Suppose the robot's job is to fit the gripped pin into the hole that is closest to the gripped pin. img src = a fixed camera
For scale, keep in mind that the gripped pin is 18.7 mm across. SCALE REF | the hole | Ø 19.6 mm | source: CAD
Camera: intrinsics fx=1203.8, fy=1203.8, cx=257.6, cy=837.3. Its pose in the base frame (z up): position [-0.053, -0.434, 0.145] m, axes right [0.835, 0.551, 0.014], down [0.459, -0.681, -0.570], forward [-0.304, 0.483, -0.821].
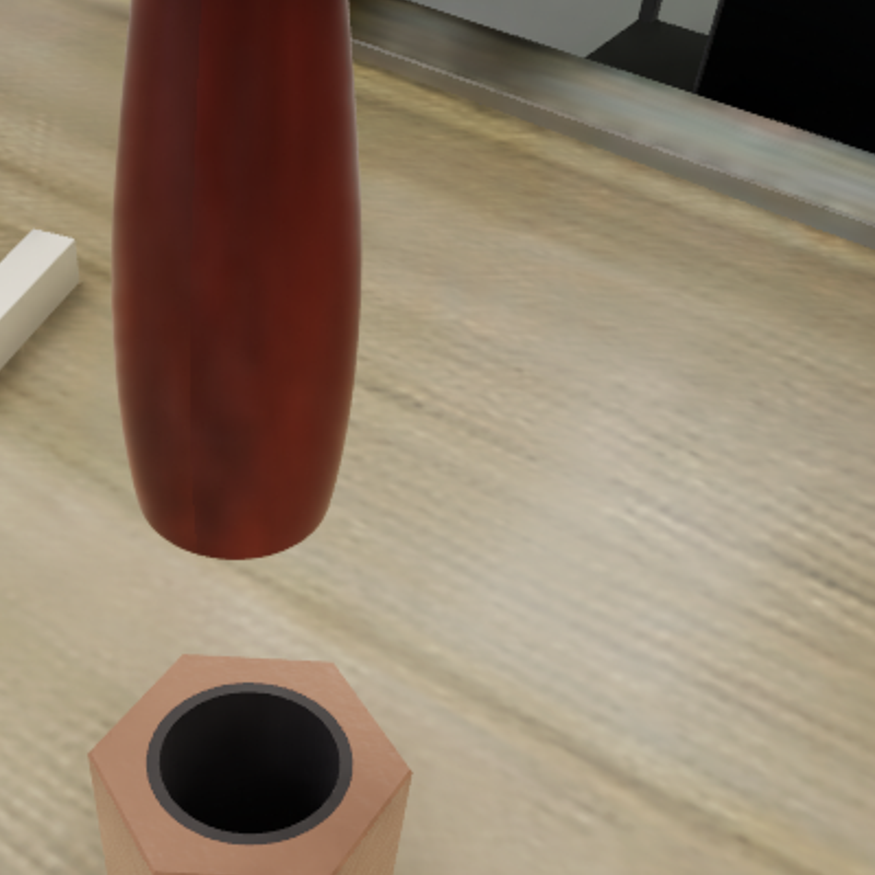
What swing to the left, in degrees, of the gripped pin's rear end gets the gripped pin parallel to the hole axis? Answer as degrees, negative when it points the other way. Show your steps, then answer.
Bottom at (233, 497)
30 mm back along its center line: (238, 138)
If it were straight, that would be at (233, 135)
The difference has a component of 5.2 px to the right
At about 15.04 px/mm, that's 5.2 / 15.04 = 0.3 mm
Its rear end leans asin(0.3 / 30) = 1° that way, so its bottom points to the left
Answer: 1

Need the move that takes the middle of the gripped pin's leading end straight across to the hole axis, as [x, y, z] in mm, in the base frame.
[2.9, -1.3, 0.0]

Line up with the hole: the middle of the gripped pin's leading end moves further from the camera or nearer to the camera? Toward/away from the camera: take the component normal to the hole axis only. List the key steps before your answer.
Bottom at (233, 497), hole at (249, 759)
Gap along the axis ≈ 33.3 mm
Pushed straight in, it lands at (234, 740)
Its miss has a component of 19.3 px further from the camera
Scale that way ≈ 7.15 px/mm
Offset = 19.3 / 7.15 = 2.7 mm
Answer: nearer

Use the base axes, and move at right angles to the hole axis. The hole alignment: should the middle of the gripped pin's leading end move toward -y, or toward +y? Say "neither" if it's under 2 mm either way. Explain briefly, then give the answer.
Move to the right ≈ 1.7 mm, along [0.83, 0.55, 0.00]
Move further from the camera ≈ -2.7 mm, along [-0.55, 0.83, 0.00]
y: 1.7 × 0.55 + -2.7 × 0.83 = -1.3 mm
Answer: neither

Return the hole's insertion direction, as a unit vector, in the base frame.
[0.00, 0.00, -1.00]

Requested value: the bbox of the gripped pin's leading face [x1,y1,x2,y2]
[135, 434, 331, 566]

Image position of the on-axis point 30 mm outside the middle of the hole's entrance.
(252, 547)

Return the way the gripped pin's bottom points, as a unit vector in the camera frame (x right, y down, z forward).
[-0.03, 0.56, 0.83]

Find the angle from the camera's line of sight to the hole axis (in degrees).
38

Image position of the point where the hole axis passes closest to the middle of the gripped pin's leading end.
(253, 518)
